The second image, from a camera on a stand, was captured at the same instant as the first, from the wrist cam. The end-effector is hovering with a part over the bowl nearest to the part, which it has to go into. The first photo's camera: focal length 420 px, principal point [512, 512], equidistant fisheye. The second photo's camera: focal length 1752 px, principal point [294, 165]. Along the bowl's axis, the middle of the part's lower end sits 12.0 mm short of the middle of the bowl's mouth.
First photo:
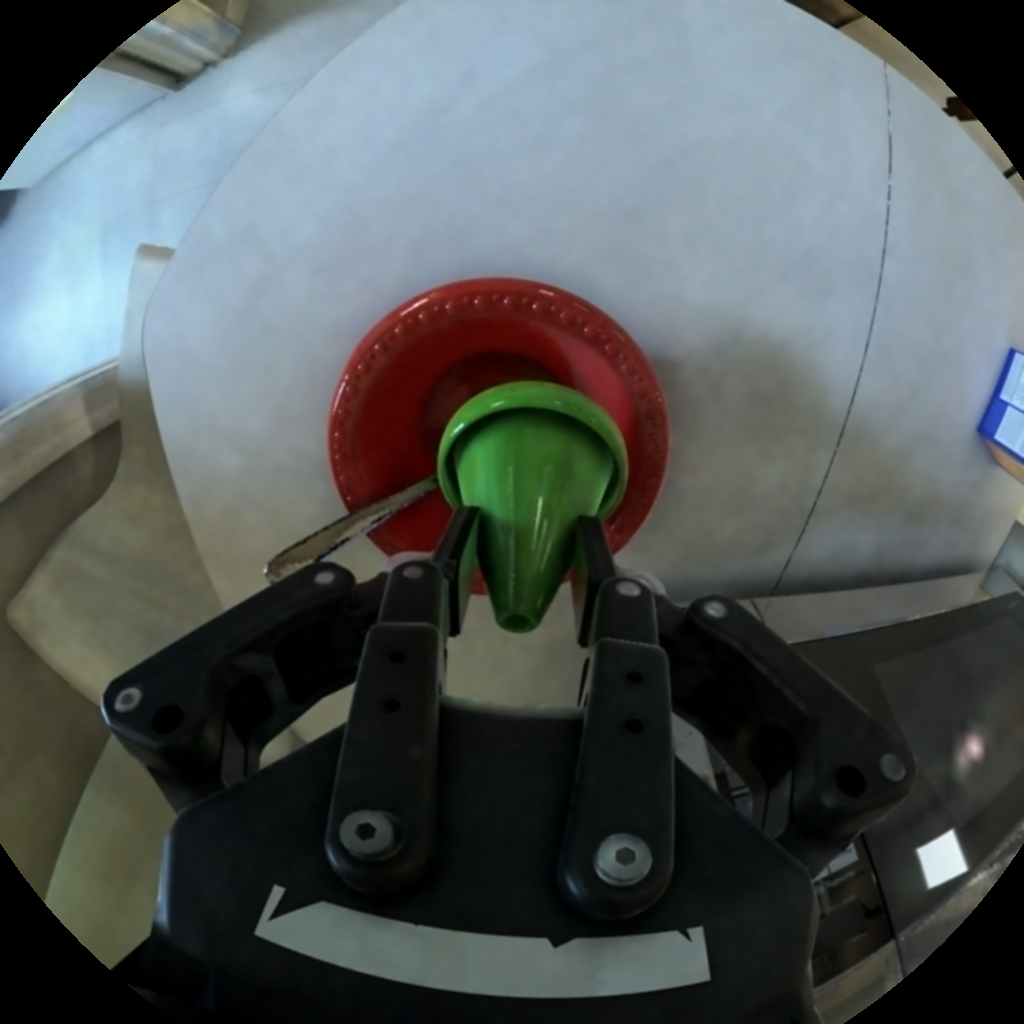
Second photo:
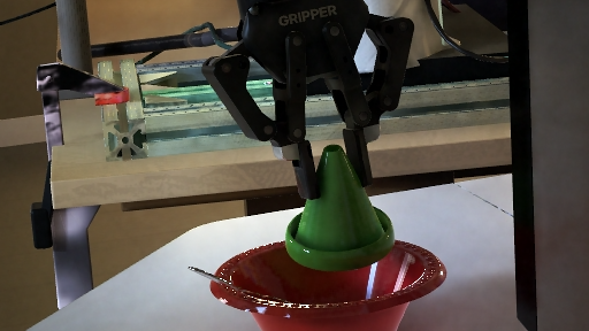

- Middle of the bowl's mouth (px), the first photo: [497, 469]
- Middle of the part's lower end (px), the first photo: [533, 462]
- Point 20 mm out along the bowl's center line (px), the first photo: [496, 493]
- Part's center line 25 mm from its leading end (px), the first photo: [529, 508]
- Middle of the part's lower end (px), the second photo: [340, 243]
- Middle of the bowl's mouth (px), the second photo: [327, 269]
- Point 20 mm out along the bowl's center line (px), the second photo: [325, 239]
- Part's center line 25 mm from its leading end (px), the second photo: [338, 210]
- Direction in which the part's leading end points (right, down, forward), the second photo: [0.07, 0.88, 0.48]
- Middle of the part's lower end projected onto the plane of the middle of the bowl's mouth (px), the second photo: [341, 261]
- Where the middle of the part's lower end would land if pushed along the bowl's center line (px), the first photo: [531, 449]
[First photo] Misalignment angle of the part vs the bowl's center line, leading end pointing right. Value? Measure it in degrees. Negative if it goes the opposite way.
6.4
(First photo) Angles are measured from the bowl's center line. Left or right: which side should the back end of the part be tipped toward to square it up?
Right
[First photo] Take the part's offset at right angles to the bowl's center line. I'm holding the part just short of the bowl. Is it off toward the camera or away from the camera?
It's off toward the camera.
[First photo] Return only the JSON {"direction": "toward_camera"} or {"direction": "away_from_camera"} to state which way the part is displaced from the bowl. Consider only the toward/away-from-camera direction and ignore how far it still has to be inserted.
{"direction": "toward_camera"}
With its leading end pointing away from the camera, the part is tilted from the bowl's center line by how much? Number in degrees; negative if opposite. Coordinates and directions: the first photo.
-11.9
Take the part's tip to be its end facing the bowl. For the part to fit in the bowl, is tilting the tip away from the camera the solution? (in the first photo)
Yes
